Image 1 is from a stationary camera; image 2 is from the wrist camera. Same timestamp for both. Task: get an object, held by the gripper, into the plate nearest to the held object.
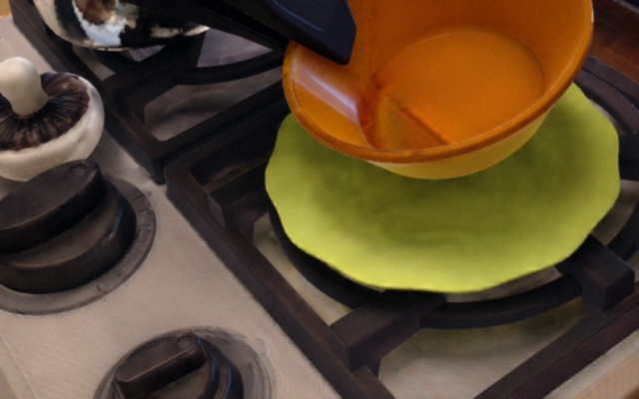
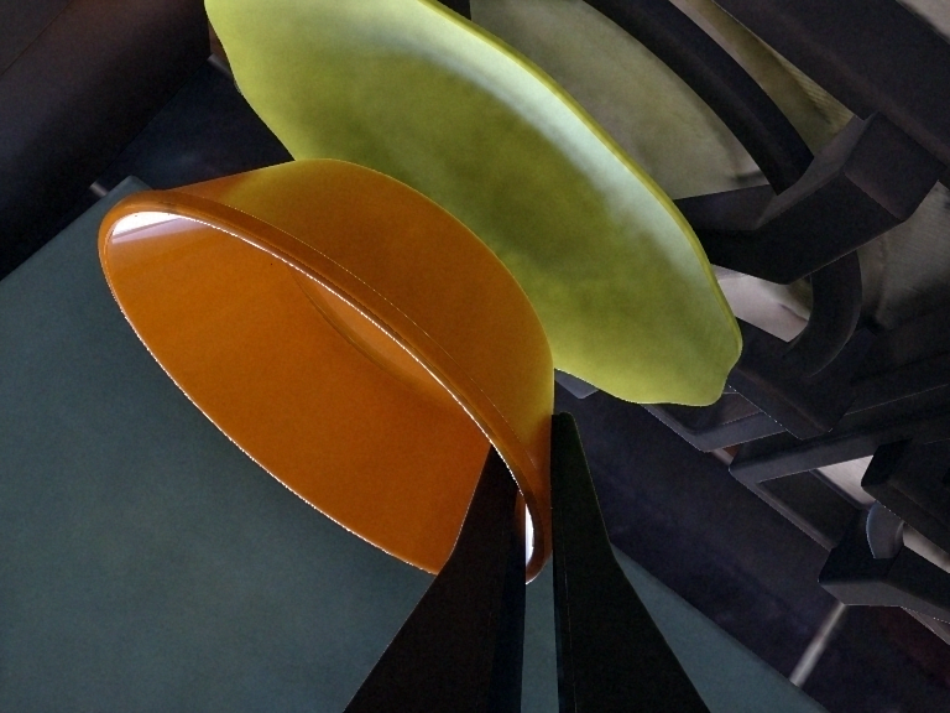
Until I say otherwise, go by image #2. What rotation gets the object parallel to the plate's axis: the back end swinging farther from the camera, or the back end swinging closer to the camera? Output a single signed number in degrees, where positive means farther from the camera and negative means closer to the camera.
11
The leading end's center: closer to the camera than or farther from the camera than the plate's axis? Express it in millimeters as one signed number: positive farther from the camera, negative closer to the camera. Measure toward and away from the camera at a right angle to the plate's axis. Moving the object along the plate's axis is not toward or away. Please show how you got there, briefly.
Image #2: leading end at [413, 288], plate at [457, 204]
Image #1: leading end at [451, 103], plate at [452, 153]
Let g be the gap along the axis, d the offset away from image #2's camera, and s the offset to the right in image #2
s ≈ 2.9 mm
In image #2 it looks 14.6 mm out along the axis: 0.93 g + 0.36 d = 14.6
In image #1 it looks 0.8 mm across the axis (right is positive): 0.84 d - 0.55 s = 0.8
Solving: g = 14.6 mm, d = 2.9 mm
=> 2.9
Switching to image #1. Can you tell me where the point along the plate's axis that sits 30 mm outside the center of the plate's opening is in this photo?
[445, 67]
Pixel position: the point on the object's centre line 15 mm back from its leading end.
[439, 64]
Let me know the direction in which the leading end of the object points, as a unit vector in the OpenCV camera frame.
[0.30, 0.60, 0.74]
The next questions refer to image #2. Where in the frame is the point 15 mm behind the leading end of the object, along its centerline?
[357, 357]
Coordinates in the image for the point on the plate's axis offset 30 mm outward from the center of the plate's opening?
[340, 348]
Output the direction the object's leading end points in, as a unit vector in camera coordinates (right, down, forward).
[0.54, -0.72, 0.45]
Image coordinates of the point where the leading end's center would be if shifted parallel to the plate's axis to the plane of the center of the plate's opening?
[467, 220]
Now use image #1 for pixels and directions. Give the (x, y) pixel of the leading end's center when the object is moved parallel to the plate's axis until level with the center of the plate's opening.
[454, 143]
